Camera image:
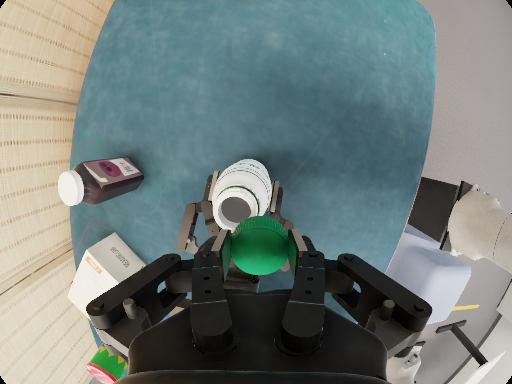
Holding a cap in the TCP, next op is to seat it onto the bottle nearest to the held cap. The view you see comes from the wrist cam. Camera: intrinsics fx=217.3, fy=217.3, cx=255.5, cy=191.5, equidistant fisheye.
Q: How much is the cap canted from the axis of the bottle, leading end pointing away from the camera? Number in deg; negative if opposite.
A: -6

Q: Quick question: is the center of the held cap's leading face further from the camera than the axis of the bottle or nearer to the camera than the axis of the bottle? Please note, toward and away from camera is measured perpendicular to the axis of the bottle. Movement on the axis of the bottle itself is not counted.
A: further
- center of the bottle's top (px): (234, 212)
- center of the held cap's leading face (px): (259, 240)
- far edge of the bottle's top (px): (231, 233)
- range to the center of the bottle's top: 16.9 cm
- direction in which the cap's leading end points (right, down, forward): [0.02, -0.31, 0.95]
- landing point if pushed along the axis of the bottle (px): (259, 235)
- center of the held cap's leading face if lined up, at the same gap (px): (232, 217)
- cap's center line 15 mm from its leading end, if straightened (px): (259, 249)
